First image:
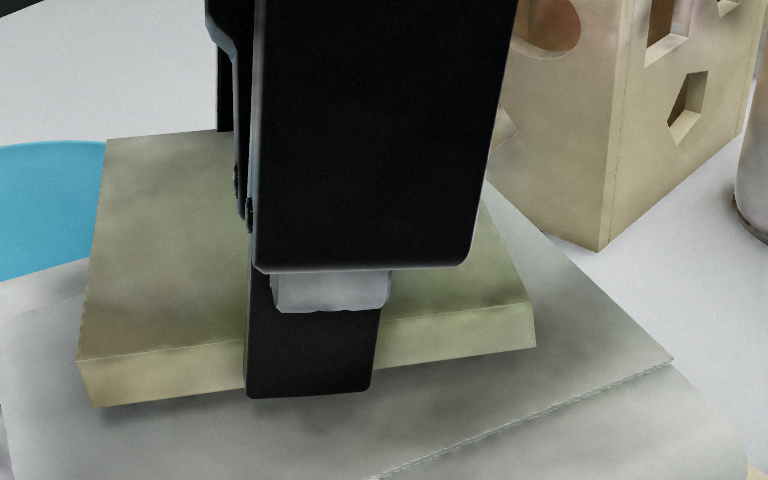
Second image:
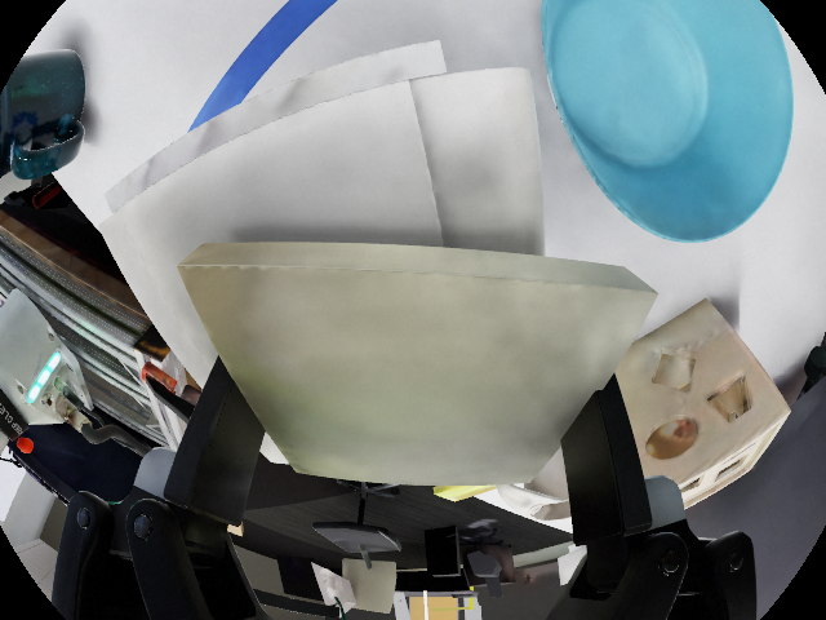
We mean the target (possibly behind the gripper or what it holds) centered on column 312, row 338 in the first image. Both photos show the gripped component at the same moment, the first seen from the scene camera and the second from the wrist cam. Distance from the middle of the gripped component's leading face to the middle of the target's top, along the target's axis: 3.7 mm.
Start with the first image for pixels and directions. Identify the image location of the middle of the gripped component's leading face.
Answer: (301, 252)

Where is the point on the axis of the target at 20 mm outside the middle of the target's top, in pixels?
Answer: (302, 253)

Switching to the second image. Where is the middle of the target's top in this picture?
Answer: (319, 373)

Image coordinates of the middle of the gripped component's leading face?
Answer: (411, 394)

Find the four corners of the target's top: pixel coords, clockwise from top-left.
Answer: (114, 210), (410, 76), (479, 465), (300, 470)

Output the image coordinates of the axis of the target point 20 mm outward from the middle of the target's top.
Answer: (298, 441)

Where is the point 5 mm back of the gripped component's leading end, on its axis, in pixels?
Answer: (410, 411)

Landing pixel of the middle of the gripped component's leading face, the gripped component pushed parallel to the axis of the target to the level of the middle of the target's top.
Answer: (412, 382)

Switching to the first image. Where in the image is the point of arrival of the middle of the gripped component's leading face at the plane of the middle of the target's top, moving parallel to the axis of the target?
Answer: (302, 266)

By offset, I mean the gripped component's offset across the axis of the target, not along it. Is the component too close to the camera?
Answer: No.

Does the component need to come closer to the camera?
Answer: Yes.

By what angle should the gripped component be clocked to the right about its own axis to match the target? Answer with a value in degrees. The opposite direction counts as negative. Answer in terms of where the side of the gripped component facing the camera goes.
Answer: 13

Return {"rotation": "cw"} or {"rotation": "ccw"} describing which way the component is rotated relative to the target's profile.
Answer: {"rotation": "cw"}

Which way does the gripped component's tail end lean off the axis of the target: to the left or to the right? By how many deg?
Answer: 3 degrees right
